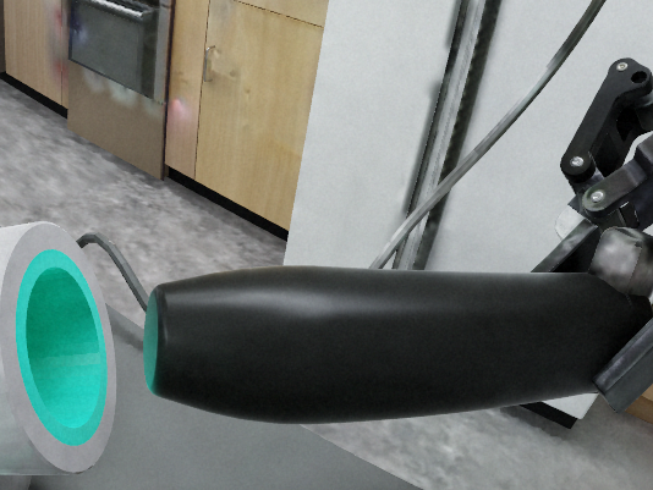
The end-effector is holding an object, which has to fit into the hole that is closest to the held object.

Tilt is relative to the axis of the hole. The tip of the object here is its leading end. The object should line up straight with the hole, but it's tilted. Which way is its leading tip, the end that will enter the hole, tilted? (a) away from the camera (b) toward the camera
b
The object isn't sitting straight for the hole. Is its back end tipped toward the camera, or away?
Away
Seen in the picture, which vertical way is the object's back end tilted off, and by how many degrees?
Down, 11°
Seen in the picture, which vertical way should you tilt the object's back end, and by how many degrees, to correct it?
Up, 11°
